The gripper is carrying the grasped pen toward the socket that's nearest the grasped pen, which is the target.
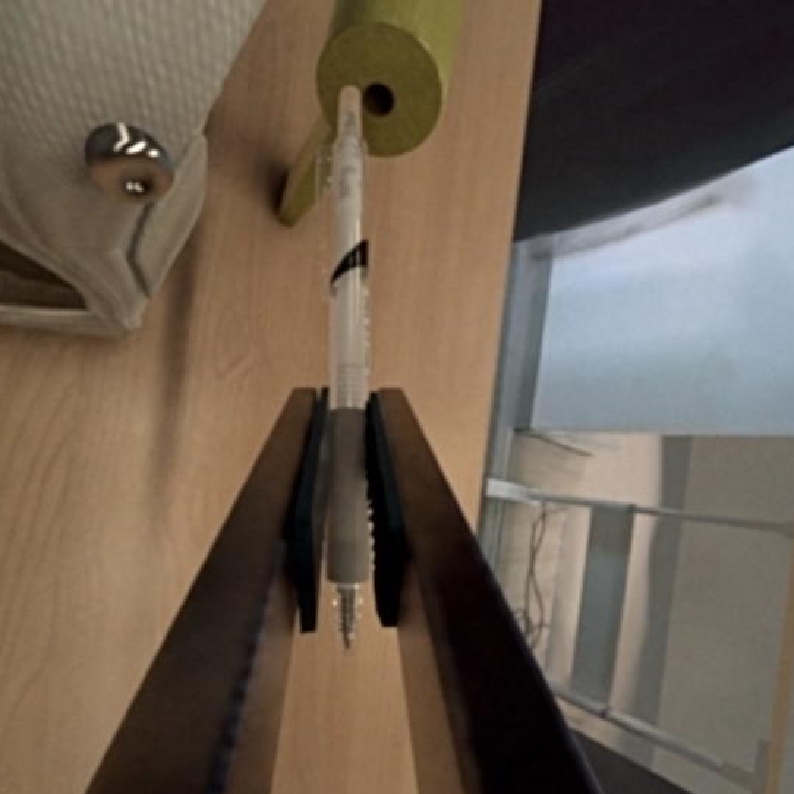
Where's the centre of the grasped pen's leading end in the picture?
(349, 95)
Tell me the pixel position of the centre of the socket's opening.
(378, 100)
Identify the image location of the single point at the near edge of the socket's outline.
(382, 84)
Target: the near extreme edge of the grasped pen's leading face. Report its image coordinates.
(351, 84)
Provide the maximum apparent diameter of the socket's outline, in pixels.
33 px
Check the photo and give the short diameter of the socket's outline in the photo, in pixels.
29 px
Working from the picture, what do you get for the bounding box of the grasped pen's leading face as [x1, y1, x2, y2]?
[339, 84, 360, 106]
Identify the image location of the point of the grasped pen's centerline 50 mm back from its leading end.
(349, 269)
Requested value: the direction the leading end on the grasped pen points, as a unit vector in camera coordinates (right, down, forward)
[0.00, -1.00, 0.09]
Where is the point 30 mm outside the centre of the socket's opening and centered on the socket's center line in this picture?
(356, 193)
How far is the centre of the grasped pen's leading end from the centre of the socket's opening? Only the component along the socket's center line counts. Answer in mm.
9 mm
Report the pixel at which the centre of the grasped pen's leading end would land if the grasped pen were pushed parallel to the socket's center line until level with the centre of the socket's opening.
(356, 66)
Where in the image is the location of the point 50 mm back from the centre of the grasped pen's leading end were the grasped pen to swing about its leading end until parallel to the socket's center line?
(309, 266)
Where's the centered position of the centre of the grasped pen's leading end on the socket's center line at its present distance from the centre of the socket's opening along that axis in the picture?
(372, 128)
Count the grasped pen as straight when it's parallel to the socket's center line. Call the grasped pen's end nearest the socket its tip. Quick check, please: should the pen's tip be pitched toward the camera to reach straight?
Yes
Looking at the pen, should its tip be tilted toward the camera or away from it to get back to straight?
toward
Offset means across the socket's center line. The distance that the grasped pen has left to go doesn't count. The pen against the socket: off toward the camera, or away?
toward the camera
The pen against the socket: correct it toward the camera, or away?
away
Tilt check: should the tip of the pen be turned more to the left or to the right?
right
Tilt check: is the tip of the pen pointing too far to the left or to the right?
left
